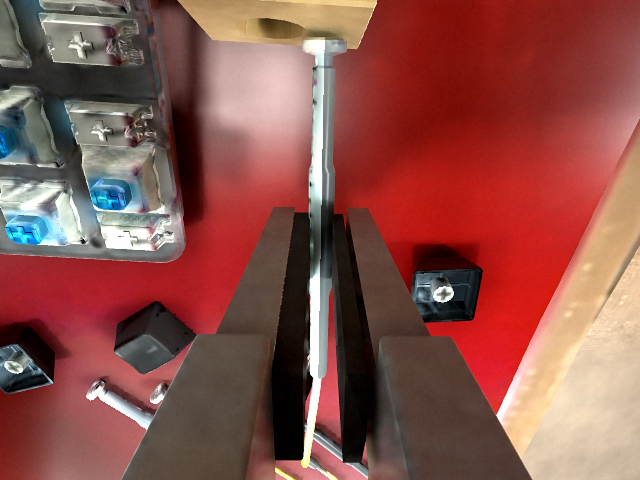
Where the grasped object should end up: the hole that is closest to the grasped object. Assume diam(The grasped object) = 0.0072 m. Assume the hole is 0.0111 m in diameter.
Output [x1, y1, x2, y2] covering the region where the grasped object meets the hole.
[180, 0, 490, 310]
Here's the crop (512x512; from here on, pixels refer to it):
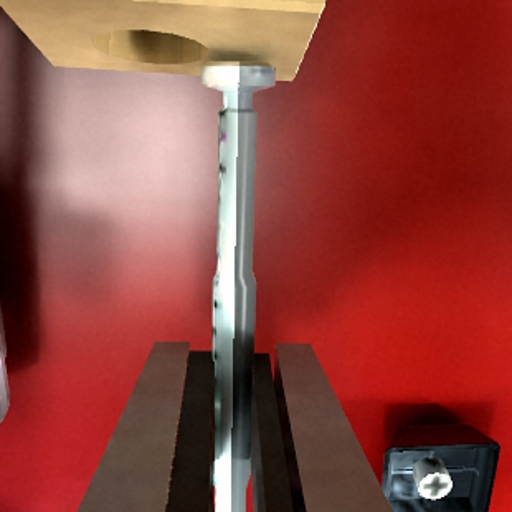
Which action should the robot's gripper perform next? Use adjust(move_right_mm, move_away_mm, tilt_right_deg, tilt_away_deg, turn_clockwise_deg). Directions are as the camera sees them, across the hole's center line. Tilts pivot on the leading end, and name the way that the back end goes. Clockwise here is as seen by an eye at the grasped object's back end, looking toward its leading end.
adjust(-8.4, 0.3, -2, -12, 0)
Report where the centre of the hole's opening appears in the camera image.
(150, 48)
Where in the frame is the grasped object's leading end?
(238, 61)
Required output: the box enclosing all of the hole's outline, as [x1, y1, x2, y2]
[90, 29, 208, 63]
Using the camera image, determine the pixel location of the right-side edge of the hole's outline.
(209, 52)
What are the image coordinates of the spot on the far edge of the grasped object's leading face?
(236, 63)
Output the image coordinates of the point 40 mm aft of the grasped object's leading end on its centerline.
(226, 437)
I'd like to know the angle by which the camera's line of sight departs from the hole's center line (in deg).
75°
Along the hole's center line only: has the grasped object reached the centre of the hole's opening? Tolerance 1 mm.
Yes
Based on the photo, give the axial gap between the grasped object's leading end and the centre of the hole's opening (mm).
1 mm
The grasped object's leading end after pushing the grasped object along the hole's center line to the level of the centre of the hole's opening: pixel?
(239, 54)
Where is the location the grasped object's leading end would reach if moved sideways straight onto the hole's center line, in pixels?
(150, 55)
